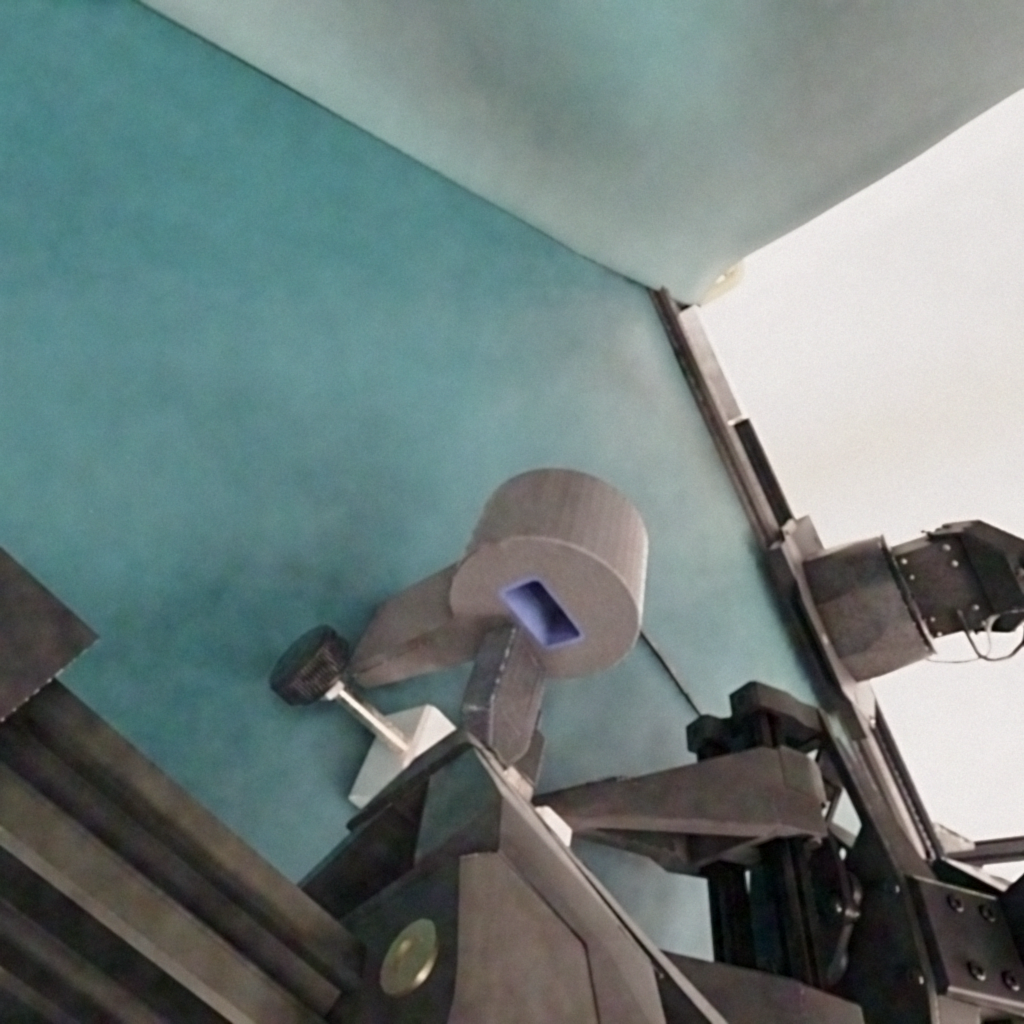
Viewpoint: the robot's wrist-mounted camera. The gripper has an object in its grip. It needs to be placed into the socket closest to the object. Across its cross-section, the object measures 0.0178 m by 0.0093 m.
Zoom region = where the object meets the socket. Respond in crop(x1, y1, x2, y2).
crop(420, 490, 700, 770)
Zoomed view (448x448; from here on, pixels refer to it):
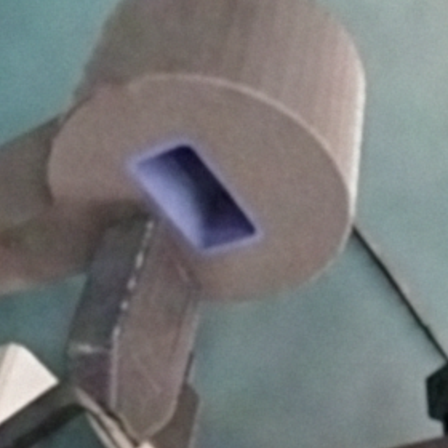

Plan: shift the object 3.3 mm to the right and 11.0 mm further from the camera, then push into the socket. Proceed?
Not yet. That move goes the wrong way. Turn the object 9° anticlockwise, as seen from its rear end. Shift the object 3.3 mm to the right and 11.0 mm nearer to the camera. Then push it straight in.
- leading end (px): (156, 254)
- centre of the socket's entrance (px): (194, 199)
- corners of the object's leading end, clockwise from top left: (103, 217), (159, 207), (208, 289), (153, 297)
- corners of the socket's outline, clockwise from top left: (127, 165), (188, 141), (261, 233), (200, 252)
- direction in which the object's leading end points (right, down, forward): [0.23, -0.57, 0.78]
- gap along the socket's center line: 2.2 mm
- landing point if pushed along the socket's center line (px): (159, 243)
